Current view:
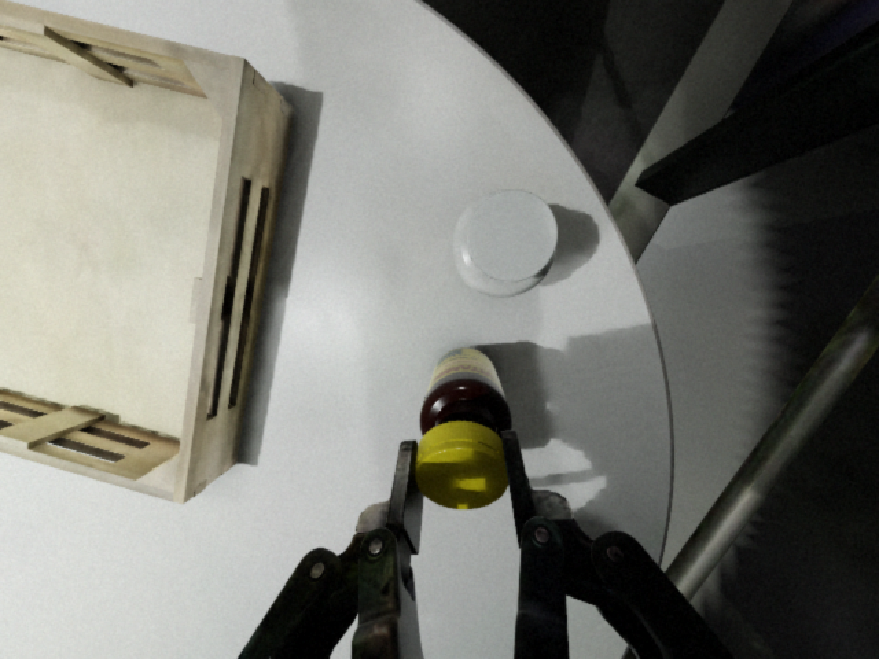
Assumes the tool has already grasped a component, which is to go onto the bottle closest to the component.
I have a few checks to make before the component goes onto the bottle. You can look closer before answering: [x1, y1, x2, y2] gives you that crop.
[390, 380, 540, 530]
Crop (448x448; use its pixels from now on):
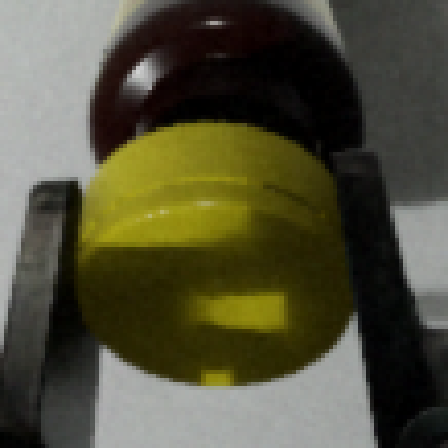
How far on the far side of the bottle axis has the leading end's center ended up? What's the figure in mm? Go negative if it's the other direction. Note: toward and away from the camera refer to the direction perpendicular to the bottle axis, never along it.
0
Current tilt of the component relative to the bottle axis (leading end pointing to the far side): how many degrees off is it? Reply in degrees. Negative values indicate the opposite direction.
-19.4
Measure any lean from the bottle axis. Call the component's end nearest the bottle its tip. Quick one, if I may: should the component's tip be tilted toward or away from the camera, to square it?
Away
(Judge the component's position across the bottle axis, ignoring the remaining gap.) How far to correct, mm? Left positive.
-2 mm
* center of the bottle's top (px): [226, 186]
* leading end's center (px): [213, 219]
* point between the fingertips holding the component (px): [211, 202]
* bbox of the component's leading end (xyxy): [82, 120, 346, 305]
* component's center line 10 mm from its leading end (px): [214, 276]
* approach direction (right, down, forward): [0.07, -0.15, 0.99]
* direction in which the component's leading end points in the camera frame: [0.06, -0.47, 0.88]
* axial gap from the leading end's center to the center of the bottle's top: 9 mm
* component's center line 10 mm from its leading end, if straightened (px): [213, 257]
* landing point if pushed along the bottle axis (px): [213, 188]
